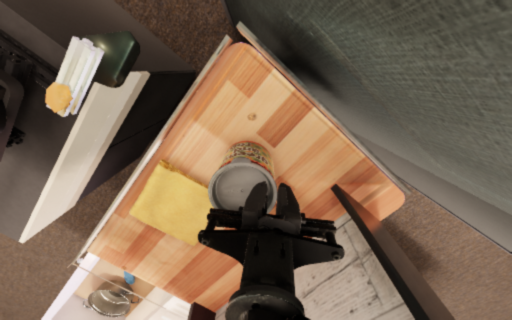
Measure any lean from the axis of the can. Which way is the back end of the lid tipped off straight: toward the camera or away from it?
The back end is tipped toward the camera.
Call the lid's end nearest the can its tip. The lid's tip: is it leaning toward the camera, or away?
away
